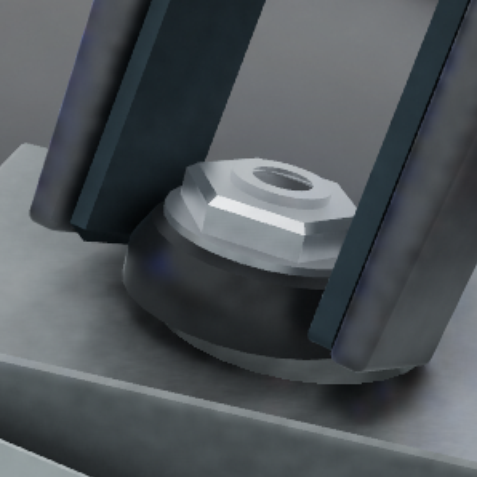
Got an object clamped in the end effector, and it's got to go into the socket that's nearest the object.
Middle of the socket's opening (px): (293, 312)
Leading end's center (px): (252, 299)
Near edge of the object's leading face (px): (240, 351)
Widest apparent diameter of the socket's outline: 286 px
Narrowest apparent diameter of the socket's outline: 124 px
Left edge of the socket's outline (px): (151, 282)
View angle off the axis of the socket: 64°
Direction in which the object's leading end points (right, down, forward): [-0.29, 0.88, 0.37]
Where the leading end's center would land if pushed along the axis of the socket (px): (249, 314)
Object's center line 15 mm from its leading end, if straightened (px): (276, 180)
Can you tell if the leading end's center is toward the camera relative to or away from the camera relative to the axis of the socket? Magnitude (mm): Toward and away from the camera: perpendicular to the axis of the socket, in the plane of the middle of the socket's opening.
Toward, 2.9 mm
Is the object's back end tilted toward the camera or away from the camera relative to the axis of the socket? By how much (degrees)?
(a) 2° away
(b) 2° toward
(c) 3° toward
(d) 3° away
d
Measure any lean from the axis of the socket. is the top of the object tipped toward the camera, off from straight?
no
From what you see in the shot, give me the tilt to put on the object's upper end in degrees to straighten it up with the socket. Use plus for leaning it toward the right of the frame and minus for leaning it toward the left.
-2°
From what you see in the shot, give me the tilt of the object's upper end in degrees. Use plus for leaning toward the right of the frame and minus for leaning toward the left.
2°
